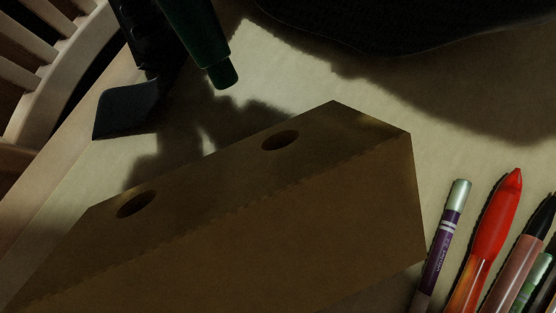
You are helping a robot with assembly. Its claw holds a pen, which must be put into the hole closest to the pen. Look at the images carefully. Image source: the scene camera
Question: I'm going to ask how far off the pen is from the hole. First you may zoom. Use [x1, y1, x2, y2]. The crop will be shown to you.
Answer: [160, 0, 380, 220]
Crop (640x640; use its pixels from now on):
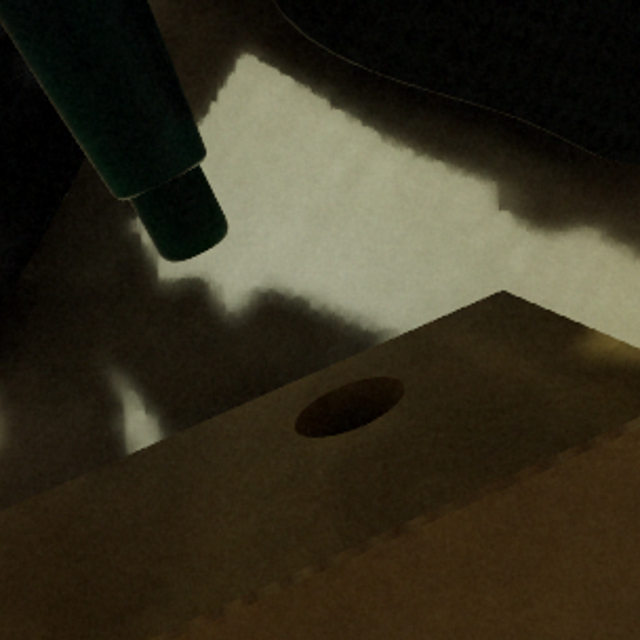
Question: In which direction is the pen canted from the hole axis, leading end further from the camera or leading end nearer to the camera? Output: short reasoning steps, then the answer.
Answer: If it were straight, the pen would be seen about 83° from end-on
It's seen about 81° from end-on
Its rear end leans 83 - 81 = 2° nearer to the camera, so its leading end points further from the camera
Final answer: further
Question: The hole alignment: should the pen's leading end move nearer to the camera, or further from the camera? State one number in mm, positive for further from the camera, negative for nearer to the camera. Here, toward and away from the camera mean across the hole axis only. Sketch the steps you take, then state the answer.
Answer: Leading end at (199, 250), hole at (348, 405)
Gap along the axis ≈ 21.3 mm
Pushed straight in, it lands at (277, 420)
Its miss has a component of 14.8 px further from the camera
Scale that way ≈ 3.19 px/mm
Offset = 14.8 / 3.19 = 4.6 mm
Final answer: -4.6
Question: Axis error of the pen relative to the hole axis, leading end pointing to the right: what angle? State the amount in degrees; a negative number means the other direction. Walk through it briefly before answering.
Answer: Leading end at (199, 250)
20 mm back along its center line: (97, 51)
If it were straight, that would be at (107, 48)
The difference has a component of 10.3 px to the left
At about 10.66 px/mm, that's 10.3 / 10.66 = 1.0 mm
Its rear end leans asin(1.0 / 20) = 3° that way, so its leading end points to the right
Final answer: 3
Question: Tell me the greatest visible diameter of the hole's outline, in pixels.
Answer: 118 px
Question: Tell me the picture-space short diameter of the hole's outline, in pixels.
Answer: 45 px
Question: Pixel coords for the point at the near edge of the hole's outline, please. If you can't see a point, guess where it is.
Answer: (361, 426)
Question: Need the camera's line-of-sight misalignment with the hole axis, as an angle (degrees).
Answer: 68 deg
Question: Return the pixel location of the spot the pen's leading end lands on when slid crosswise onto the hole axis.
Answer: (275, 224)
